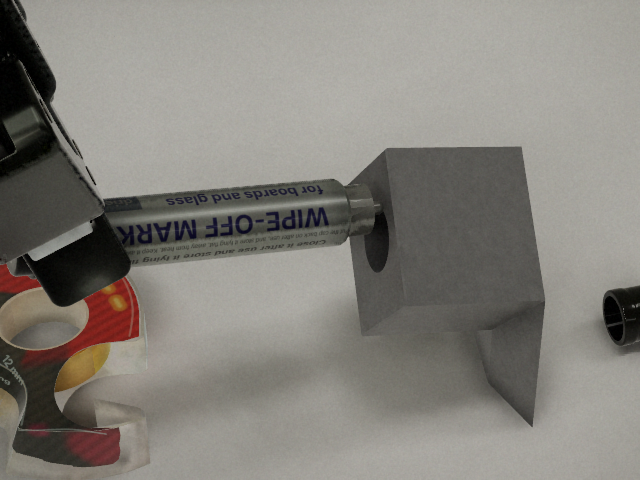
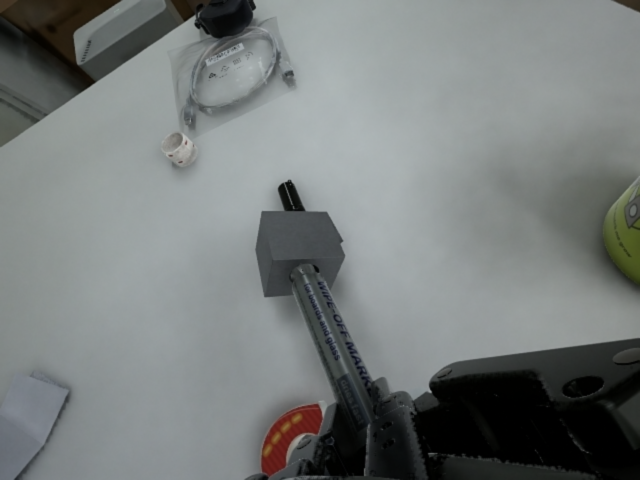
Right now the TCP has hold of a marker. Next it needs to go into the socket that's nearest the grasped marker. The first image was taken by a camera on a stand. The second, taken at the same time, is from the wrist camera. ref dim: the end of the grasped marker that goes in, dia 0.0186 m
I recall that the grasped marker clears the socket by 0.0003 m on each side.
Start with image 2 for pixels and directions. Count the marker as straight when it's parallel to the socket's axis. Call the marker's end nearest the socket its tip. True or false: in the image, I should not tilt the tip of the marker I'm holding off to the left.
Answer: True
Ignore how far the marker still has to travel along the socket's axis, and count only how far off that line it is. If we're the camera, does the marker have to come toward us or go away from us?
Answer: away from us
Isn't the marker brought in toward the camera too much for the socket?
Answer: Yes
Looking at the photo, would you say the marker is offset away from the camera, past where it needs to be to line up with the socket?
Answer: No
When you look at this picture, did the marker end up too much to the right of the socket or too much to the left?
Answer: left
